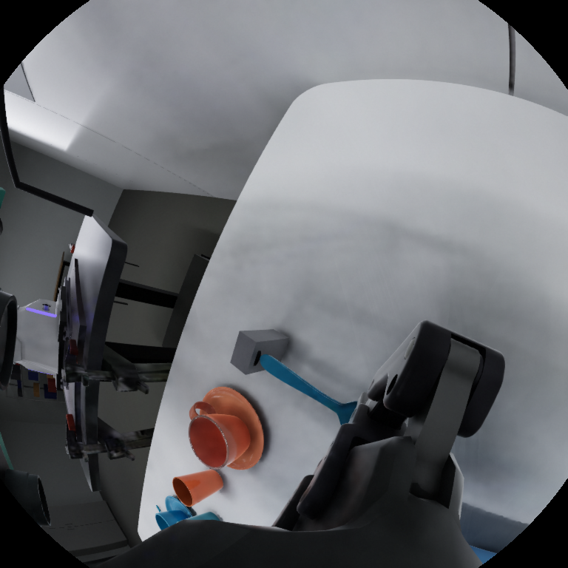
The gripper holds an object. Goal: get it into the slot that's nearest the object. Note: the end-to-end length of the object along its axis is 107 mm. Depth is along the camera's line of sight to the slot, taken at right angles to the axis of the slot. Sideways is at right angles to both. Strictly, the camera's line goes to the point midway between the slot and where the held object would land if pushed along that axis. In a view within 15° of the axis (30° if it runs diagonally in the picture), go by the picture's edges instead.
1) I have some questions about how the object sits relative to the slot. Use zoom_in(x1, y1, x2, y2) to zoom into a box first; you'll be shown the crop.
zoom_in(220, 310, 320, 410)
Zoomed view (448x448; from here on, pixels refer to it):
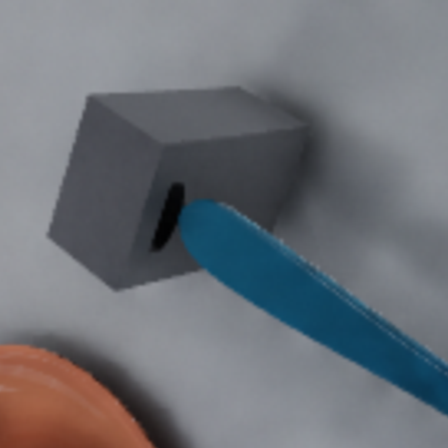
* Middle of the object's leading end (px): [184, 213]
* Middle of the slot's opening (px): [170, 217]
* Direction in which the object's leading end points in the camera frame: [-0.76, -0.31, 0.56]
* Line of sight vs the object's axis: 59 deg
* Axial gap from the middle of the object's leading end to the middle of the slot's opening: 3.6 mm
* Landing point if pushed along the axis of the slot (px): [170, 204]
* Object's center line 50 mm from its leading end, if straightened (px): [414, 363]
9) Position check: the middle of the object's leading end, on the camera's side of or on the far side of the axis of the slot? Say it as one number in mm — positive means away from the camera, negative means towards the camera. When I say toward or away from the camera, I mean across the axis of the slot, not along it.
-2.5
